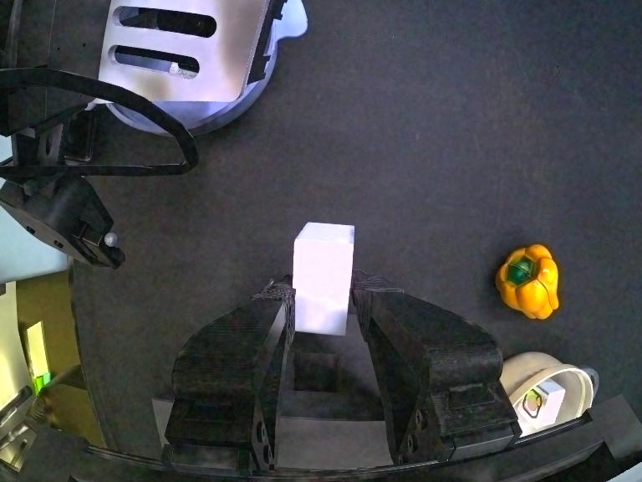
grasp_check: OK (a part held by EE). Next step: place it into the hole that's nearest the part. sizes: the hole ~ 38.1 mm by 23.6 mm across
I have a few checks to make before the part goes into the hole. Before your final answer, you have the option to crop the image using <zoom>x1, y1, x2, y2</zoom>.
<zoom>180, 220, 440, 480</zoom>
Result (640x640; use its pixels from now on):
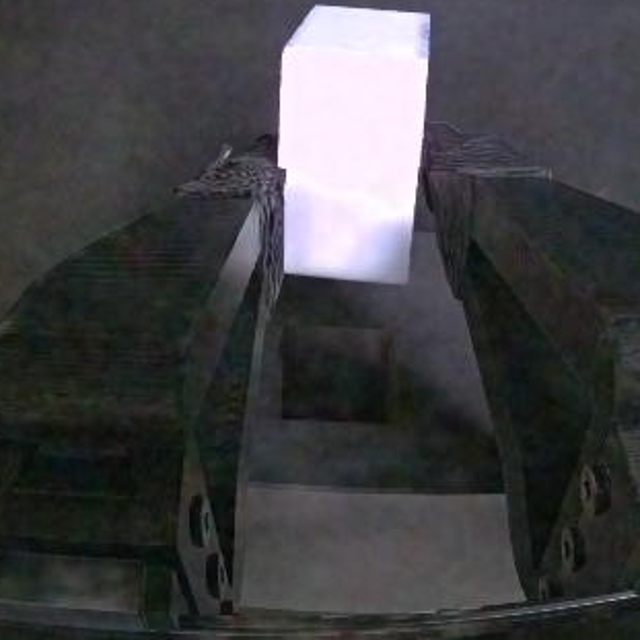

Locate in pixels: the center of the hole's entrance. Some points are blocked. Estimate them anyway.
(335, 369)

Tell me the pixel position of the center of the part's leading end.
(351, 234)

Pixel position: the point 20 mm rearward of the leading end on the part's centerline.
(358, 132)

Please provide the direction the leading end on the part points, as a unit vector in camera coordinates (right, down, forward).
[-0.06, 0.97, 0.25]

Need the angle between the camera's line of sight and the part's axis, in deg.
62.7

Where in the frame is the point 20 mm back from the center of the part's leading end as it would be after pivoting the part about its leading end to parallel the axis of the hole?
(357, 128)

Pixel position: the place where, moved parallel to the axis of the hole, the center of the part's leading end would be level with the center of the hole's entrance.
(344, 365)

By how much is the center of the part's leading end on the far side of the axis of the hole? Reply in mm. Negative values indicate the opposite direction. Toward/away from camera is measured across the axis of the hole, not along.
2.0

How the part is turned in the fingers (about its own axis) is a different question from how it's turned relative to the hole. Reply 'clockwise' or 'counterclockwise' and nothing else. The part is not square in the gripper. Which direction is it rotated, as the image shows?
clockwise

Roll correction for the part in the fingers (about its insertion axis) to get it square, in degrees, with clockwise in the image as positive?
-8.2°

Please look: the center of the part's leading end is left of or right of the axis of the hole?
right

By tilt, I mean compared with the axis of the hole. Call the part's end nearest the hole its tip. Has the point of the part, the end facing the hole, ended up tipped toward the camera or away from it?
Away from it

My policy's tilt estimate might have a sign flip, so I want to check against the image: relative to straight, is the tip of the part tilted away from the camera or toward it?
The tip is tilted away from the camera.

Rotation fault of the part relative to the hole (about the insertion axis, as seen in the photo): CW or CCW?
CW

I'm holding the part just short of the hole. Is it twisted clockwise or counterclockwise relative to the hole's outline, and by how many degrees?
Clockwise, 5.4 degrees.
